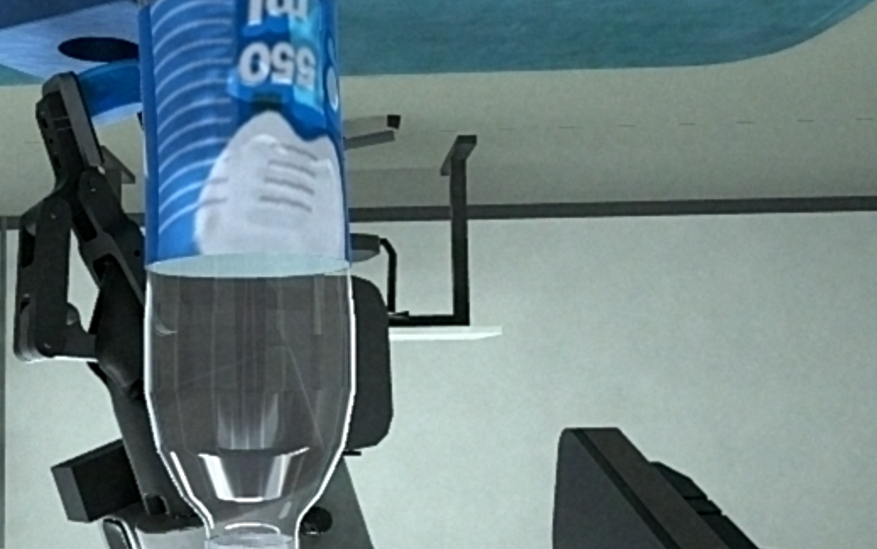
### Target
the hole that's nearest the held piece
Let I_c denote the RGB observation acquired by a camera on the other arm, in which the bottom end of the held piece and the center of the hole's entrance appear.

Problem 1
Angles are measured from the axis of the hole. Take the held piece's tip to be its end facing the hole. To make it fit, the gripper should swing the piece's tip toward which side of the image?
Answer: Right
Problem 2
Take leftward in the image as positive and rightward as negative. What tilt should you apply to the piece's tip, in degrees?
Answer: -18.8°
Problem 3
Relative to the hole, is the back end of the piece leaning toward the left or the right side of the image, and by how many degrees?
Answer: Toward the right side, 18.8 degrees
